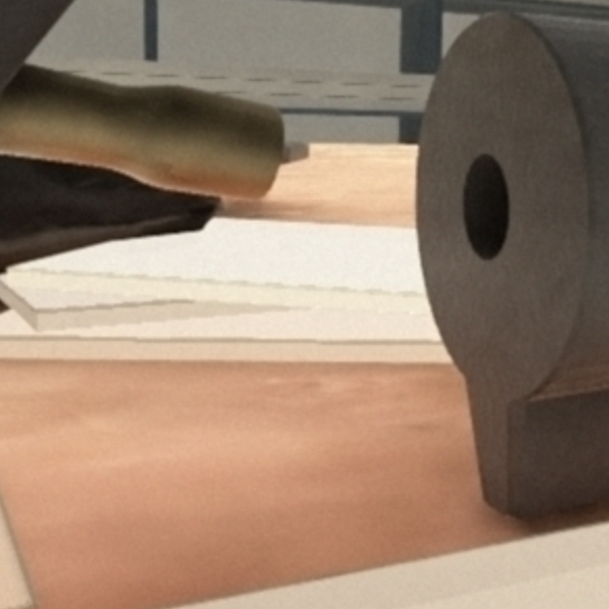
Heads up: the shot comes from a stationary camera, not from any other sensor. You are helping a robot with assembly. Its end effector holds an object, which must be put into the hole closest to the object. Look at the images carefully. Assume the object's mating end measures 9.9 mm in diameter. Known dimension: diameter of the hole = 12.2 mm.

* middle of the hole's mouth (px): (485, 207)
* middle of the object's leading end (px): (267, 153)
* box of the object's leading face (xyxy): [248, 105, 288, 202]
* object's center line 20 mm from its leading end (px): (47, 113)
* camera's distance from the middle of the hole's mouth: 10.0 cm
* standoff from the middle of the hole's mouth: 24 mm
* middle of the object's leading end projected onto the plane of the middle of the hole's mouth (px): (479, 154)
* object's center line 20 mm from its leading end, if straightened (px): (41, 153)
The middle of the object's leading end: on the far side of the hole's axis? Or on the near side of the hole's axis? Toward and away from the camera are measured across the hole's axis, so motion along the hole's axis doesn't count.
far side
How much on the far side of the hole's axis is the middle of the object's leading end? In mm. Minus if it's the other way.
1
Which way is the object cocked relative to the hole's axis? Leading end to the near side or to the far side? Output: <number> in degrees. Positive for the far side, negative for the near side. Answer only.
8
